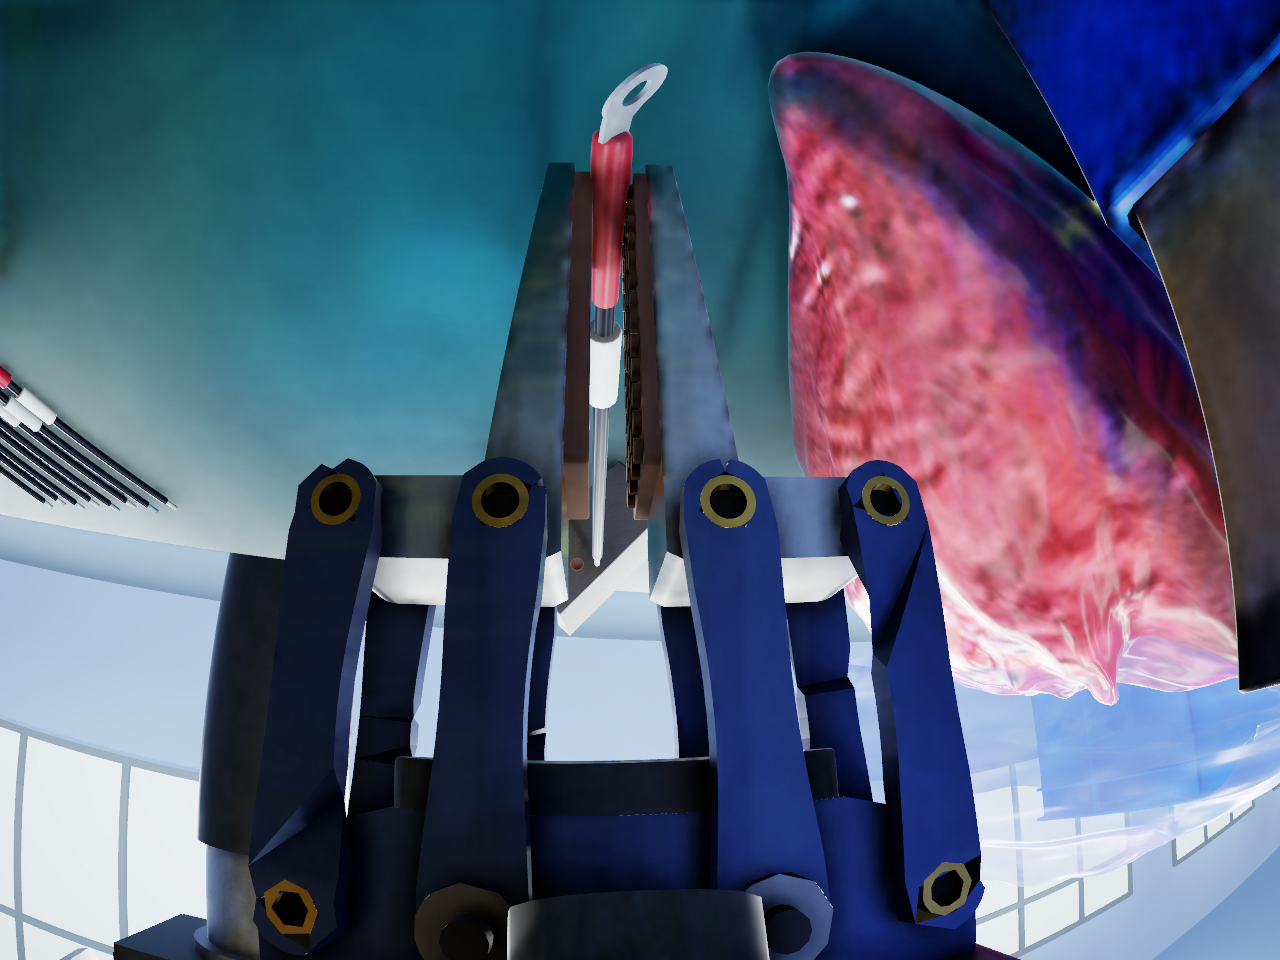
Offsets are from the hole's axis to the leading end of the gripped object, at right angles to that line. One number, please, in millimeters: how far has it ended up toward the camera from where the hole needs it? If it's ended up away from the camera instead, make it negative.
+2.3 mm
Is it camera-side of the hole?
Yes.
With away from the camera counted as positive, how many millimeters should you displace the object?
2.3 mm
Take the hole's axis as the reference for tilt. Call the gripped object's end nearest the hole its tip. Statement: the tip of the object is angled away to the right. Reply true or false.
false
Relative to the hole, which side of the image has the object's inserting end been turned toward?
Left
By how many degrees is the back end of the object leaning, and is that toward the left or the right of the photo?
4°, toward the right.
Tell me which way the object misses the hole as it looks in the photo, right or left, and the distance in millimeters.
Right, 8.0 millimeters
